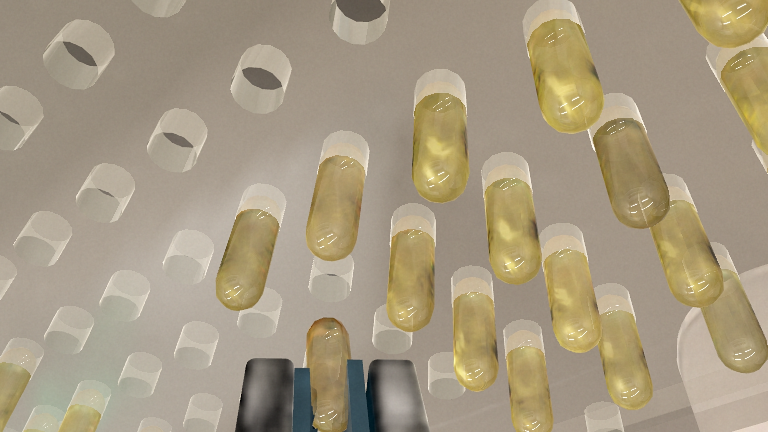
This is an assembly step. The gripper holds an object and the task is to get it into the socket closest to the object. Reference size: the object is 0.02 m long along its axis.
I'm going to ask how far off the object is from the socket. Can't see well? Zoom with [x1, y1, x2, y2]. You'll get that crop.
[140, 152, 420, 432]
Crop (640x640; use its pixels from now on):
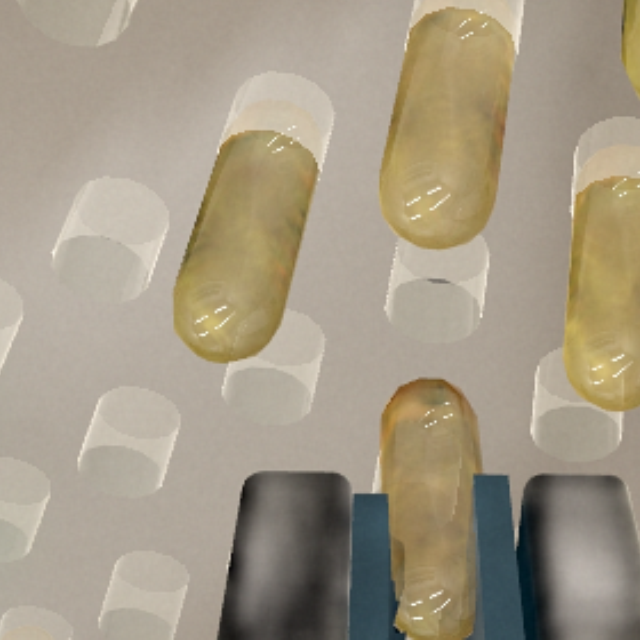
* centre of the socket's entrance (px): [433, 311]
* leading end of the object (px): [426, 394]
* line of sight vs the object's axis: 40 deg
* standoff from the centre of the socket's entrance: 5.2 mm
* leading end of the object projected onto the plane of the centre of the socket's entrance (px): [435, 332]
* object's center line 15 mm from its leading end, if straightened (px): [394, 600]

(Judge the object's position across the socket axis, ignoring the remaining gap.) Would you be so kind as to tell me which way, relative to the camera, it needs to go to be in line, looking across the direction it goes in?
Toward the camera

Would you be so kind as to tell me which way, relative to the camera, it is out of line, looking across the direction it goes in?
Away from the camera

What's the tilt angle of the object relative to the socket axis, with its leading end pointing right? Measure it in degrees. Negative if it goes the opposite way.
-8

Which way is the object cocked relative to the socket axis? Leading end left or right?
left

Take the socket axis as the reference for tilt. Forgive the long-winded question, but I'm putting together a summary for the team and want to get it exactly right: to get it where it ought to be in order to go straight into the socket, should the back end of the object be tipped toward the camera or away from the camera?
Away

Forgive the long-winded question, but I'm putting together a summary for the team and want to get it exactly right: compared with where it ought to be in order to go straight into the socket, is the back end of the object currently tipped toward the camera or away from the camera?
Toward

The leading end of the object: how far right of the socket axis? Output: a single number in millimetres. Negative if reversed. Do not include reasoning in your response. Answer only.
+0.4
